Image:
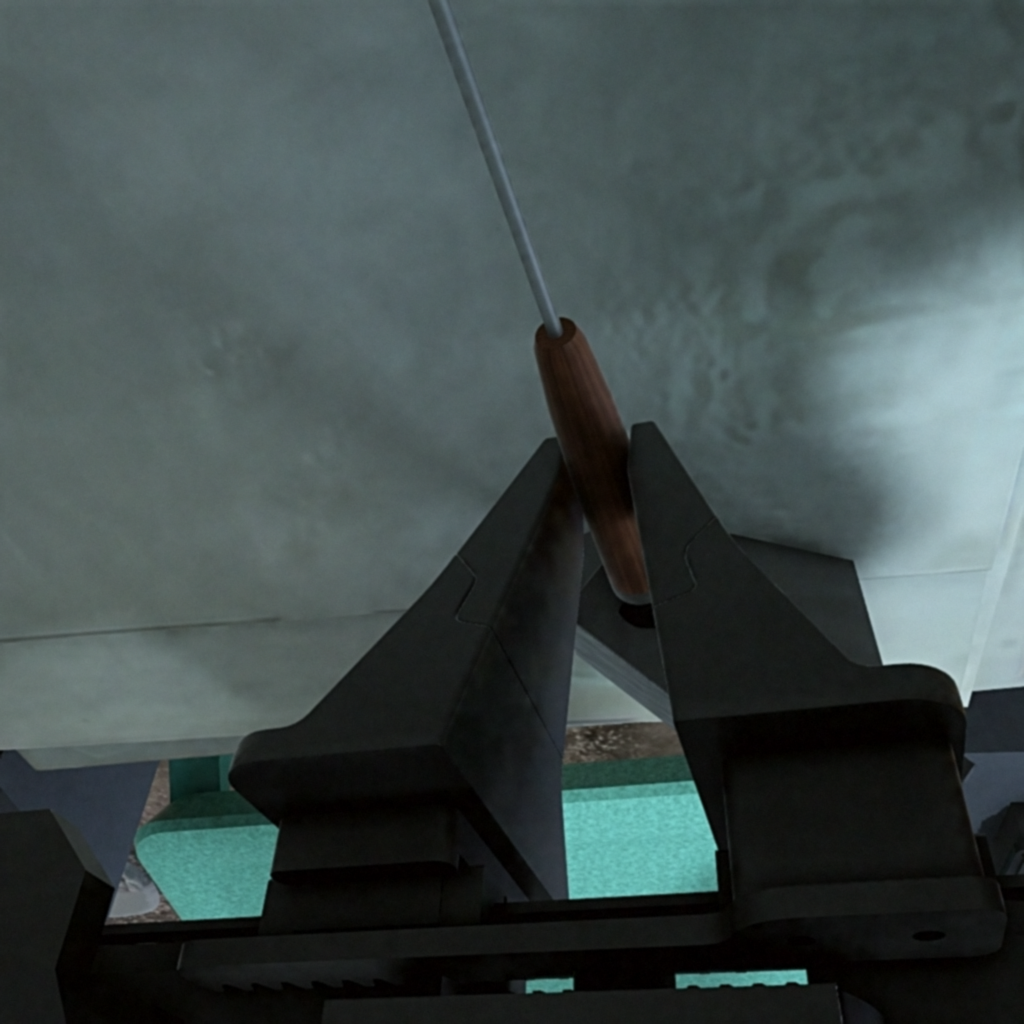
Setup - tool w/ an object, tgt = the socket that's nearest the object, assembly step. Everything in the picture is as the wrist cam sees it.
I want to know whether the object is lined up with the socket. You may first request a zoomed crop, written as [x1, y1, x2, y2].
[520, 390, 780, 650]
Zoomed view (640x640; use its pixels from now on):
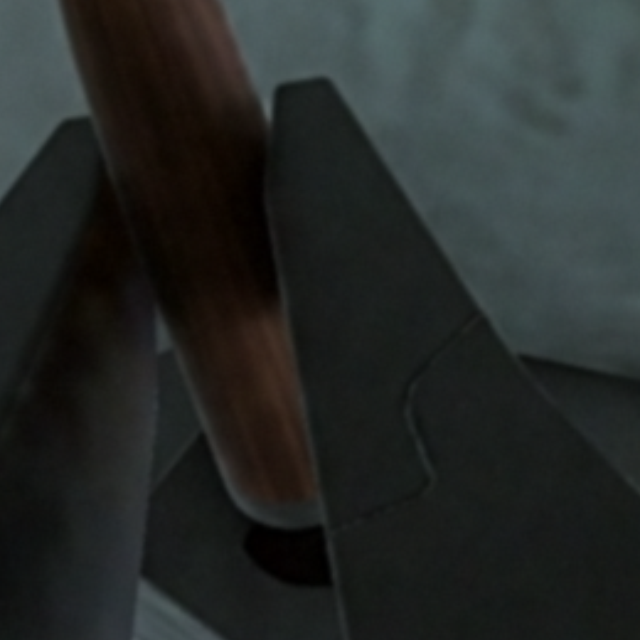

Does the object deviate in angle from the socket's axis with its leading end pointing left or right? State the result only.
Right

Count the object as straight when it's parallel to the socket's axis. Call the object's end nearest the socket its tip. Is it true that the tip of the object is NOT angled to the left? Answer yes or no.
yes

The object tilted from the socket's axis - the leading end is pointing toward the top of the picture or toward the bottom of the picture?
Down

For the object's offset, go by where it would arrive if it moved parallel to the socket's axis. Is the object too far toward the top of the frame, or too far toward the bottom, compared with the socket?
Too far toward the top

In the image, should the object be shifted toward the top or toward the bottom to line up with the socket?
Toward the bottom

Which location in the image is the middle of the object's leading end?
[303, 474]

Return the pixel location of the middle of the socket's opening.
[311, 509]

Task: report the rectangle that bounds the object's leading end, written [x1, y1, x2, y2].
[232, 413, 375, 537]

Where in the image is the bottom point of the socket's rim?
[314, 587]

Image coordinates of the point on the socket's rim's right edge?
[391, 506]

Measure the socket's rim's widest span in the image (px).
160

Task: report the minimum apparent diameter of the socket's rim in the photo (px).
153

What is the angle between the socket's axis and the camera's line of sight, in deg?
14

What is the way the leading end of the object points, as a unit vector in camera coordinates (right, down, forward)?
[0.28, 0.56, 0.78]

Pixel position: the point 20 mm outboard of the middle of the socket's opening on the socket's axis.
[311, 445]

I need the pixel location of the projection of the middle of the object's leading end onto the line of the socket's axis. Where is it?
[311, 492]

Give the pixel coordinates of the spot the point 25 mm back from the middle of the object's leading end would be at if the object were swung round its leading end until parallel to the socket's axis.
[302, 385]
